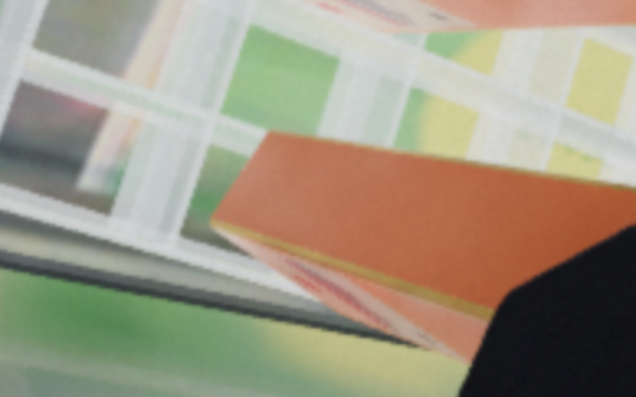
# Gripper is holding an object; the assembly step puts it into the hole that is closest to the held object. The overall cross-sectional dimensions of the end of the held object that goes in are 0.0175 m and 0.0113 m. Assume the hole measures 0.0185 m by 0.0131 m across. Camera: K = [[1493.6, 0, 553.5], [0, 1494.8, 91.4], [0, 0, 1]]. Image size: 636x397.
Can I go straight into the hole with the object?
Not yet. Roll the object 16 degrees counterclockwise, as seen from its rear end. Then push it straight in.
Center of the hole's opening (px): [278, 212]
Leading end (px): [305, 222]
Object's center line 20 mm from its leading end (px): [396, 247]
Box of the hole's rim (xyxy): [174, 123, 375, 297]
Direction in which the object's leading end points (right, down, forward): [-0.53, -0.04, 0.84]
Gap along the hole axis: 6.7 mm
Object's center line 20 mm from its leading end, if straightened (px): [397, 243]
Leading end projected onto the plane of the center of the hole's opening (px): [279, 215]
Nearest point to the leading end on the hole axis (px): [305, 218]
